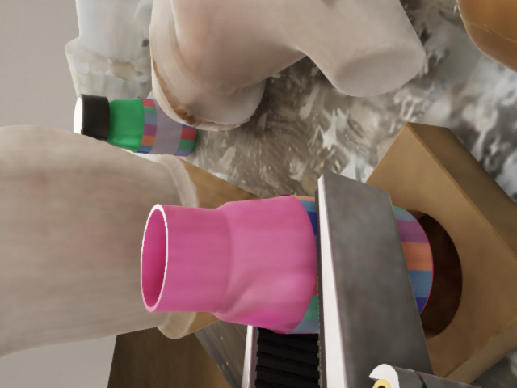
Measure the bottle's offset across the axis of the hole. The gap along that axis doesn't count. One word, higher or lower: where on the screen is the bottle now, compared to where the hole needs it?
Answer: higher

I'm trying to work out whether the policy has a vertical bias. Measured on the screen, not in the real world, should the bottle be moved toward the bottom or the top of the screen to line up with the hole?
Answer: Bottom

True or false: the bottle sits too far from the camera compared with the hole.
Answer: True

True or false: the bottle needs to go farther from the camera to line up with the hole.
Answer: False

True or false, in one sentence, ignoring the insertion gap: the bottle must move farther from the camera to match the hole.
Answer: False, it must not move farther from the camera.

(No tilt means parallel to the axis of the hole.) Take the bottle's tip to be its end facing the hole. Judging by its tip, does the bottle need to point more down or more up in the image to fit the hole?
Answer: up

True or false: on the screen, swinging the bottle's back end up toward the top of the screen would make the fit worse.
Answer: True

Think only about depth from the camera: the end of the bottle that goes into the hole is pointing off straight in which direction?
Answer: Toward the camera

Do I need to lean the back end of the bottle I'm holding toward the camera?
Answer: Yes.
